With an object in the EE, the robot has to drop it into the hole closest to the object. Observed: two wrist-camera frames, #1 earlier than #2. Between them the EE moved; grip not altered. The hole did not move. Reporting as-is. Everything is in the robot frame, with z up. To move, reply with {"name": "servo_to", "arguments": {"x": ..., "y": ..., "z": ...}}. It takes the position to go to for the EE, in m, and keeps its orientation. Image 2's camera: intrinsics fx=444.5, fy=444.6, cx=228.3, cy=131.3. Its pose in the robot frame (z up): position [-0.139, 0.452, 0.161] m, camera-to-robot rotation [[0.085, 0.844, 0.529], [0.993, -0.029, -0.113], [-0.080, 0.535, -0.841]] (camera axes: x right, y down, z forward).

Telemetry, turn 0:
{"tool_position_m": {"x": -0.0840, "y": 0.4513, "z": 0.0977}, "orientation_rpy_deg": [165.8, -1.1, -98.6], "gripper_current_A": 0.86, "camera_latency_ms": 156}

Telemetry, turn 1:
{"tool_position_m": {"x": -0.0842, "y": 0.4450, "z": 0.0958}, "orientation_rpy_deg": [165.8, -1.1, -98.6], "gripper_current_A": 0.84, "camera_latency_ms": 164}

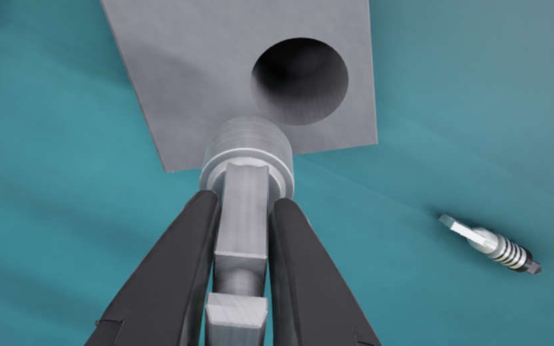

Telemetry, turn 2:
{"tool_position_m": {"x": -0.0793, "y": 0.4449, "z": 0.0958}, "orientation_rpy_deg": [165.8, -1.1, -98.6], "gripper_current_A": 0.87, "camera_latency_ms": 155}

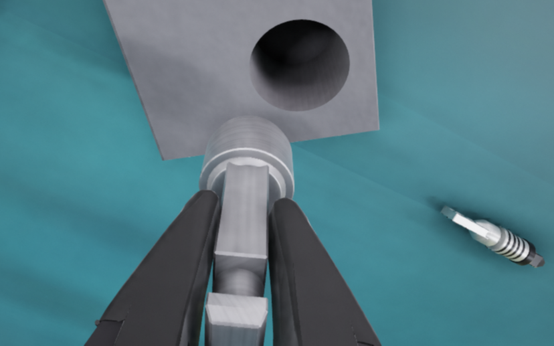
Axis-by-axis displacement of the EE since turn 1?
{"x": 0.0049, "y": -0.0001, "z": 0.0000}
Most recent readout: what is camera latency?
155 ms
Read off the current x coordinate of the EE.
-0.0793
